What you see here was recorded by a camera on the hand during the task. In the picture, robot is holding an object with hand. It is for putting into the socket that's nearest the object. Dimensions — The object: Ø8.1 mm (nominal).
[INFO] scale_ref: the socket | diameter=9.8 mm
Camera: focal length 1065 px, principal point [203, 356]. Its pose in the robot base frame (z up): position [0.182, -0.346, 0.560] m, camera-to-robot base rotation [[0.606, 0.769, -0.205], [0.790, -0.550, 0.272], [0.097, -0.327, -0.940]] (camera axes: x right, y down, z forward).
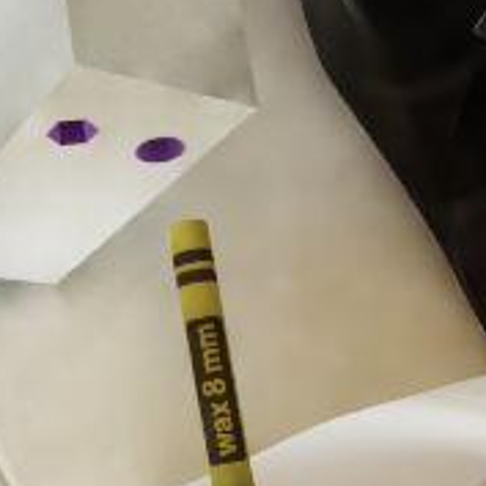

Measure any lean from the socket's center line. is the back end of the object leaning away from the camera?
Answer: yes

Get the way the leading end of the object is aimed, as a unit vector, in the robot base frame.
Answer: [-0.88, 0.44, 0.14]

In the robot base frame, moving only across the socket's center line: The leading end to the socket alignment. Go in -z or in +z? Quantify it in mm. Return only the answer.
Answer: 0.2 mm +z

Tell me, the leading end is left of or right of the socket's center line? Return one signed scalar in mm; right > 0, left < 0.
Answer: +2.8

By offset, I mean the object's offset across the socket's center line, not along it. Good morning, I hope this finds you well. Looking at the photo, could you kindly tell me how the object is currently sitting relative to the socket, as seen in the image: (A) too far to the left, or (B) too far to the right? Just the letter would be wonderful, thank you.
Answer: B

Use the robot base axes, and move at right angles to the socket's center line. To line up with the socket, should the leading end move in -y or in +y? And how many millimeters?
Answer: 2.5 mm -y

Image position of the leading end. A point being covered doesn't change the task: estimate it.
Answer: [186, 225]

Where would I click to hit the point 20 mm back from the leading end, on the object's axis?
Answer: [204, 323]

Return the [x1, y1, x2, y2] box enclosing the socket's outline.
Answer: [136, 137, 184, 162]

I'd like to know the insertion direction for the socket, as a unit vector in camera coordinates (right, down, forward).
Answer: [-0.15, -0.94, 0.31]

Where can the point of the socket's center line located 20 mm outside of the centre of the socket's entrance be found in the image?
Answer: [174, 240]

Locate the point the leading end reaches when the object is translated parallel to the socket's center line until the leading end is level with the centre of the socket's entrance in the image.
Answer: [174, 149]

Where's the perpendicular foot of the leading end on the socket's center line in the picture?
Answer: [172, 225]
